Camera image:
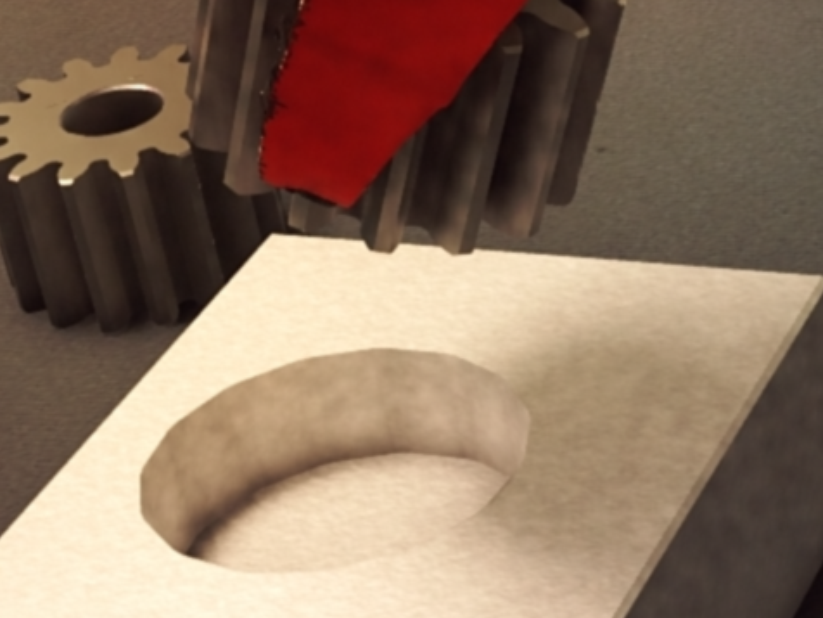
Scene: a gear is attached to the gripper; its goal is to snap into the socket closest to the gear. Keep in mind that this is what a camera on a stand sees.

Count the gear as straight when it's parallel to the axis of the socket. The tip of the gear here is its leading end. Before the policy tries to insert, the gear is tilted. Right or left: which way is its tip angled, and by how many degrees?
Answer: Left, 19 degrees
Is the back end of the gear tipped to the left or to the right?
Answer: right
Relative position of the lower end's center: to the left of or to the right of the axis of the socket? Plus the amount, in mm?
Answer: 13 mm right
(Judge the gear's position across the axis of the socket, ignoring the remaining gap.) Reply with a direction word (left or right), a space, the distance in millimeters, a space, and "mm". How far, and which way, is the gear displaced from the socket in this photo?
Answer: right 13 mm
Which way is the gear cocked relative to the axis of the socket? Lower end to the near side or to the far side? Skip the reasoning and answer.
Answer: far side
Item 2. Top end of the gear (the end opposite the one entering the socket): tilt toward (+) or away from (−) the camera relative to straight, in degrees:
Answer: 10°
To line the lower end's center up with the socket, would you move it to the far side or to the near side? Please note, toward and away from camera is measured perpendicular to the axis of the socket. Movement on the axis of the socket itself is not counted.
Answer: far side
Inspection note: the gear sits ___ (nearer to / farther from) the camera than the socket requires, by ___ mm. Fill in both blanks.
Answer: Nearer to, 3 mm
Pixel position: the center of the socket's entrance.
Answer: [333, 455]
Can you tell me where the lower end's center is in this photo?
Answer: [383, 136]
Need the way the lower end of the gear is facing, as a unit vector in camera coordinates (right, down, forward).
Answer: [-0.22, 0.74, 0.63]
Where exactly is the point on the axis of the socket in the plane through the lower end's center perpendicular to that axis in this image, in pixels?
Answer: [262, 151]
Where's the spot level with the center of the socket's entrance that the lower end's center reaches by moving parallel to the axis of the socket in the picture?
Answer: [447, 442]
